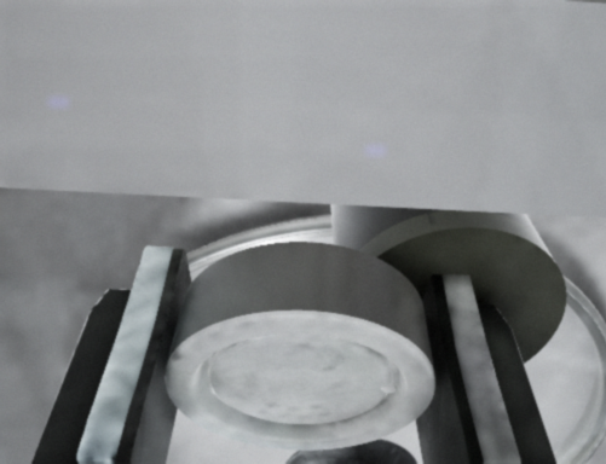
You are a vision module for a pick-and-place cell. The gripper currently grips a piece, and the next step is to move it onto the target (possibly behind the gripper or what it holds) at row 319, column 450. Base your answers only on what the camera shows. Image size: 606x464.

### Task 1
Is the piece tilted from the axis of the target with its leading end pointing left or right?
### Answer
right

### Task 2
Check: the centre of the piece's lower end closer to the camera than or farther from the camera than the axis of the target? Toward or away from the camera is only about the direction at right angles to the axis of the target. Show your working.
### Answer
Leading end at [302, 324], target at [450, 319]
Gap along the axis ≈ 4.1 mm
Pushed straight on, it lands at [302, 307]
Its miss has a component of 32.7 px closer to the camera
Scale that way ≈ 4.03 px/mm
Offset = 32.7 / 4.03 = 8.1 mm
Final answer: closer

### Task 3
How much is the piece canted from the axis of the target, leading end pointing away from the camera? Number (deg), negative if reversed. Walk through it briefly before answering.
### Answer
Leading end at [302, 324]
10 mm back along its center line: [301, 378]
If it were straight, that would be at [302, 372]
The difference has a component of 6.6 px farther from the camera
At about 4.33 px/mm, that's 6.6 / 4.33 = 1.5 mm
Its rear end leans asin(1.5 / 10) = 9° that way, so its leading end points closer to the camera
Final answer: -9

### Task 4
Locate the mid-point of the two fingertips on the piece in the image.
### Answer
[302, 278]

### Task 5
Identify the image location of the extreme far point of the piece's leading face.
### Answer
[323, 384]

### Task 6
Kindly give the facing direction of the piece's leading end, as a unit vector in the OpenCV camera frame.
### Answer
[0.01, -0.70, 0.71]
